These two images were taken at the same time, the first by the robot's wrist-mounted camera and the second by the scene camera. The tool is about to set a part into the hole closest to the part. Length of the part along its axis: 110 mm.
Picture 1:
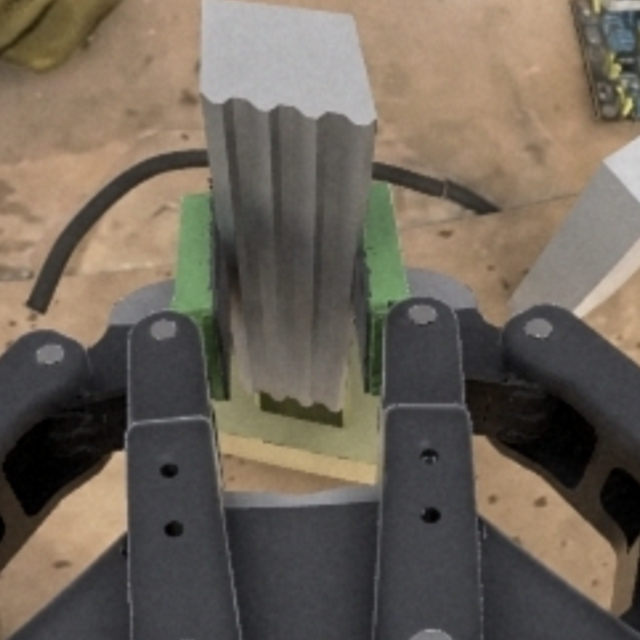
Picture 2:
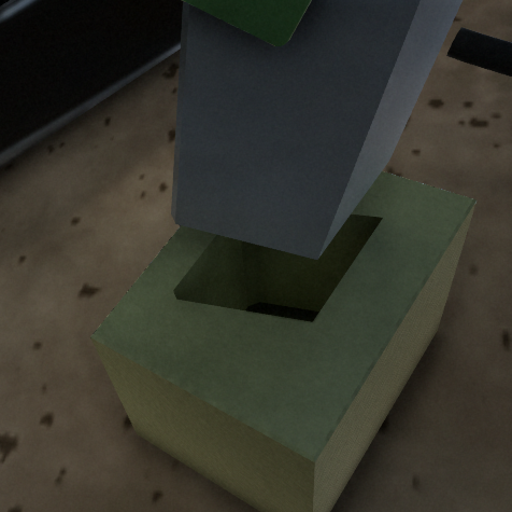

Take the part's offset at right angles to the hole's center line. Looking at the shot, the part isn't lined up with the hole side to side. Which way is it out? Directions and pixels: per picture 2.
Right
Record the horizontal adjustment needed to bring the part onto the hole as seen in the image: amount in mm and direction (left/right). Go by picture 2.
1.4 mm left
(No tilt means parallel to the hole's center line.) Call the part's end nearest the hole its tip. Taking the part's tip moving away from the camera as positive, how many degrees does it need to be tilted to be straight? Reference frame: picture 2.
-3.6°
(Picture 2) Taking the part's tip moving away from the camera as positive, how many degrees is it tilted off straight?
3.6°
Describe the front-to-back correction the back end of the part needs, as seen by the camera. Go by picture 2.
Leaning away from the camera
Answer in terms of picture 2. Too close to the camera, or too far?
Too far.
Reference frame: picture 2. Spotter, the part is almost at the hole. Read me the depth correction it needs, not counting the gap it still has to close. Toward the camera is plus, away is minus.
+3.4 mm
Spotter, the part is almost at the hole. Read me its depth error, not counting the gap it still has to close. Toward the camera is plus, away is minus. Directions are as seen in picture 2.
-3.4 mm
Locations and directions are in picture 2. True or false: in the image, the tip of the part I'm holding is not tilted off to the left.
False
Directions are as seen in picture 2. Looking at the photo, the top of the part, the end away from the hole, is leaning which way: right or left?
right
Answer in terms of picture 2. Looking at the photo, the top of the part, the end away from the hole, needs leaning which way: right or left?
left
